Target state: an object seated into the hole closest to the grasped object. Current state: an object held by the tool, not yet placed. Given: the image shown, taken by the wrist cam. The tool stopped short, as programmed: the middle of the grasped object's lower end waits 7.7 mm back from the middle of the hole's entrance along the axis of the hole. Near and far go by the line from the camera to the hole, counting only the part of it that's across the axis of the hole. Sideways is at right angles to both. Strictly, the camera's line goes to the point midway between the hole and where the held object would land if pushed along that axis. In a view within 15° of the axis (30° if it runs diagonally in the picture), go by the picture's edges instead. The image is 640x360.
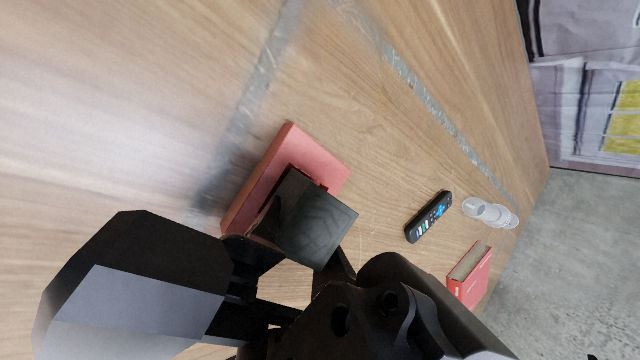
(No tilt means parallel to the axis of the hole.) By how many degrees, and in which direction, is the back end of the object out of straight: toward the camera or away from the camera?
7°, toward the camera

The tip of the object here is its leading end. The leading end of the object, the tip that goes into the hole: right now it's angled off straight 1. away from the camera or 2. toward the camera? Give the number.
1
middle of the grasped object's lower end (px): (296, 205)
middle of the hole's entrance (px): (295, 201)
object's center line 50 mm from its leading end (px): (315, 229)
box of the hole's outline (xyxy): [254, 161, 329, 235]
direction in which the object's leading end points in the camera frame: [-0.39, -0.23, 0.89]
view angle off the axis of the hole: 32°
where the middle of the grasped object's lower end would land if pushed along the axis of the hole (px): (293, 202)
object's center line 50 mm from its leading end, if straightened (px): (323, 229)
